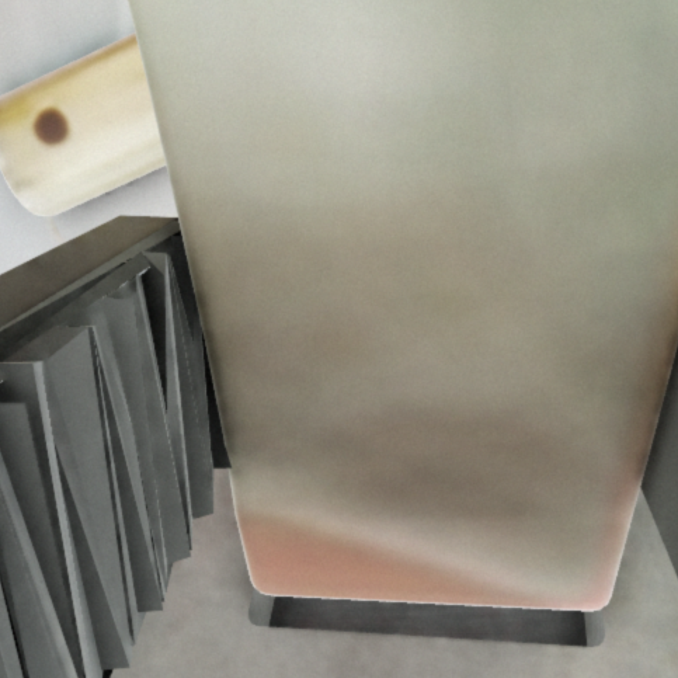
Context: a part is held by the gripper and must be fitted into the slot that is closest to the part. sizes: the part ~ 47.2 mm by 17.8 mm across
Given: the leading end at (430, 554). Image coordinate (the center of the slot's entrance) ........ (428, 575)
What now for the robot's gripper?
Swing the part's tail end 4° nearer to the camera, pivoting on its leading end. Shift the part 1.6 mm nearer to the camera. Then slide it straight in.
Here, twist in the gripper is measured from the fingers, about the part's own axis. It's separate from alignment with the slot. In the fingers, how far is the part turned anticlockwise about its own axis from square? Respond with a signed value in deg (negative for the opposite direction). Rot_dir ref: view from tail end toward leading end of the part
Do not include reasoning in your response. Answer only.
-2
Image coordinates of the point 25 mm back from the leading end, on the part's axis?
(432, 421)
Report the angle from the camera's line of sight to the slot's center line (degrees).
32
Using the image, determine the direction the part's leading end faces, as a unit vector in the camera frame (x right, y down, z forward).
[-0.02, 0.78, 0.63]
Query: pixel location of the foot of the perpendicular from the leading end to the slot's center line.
(428, 564)
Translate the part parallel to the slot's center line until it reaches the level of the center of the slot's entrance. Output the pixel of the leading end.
(430, 565)
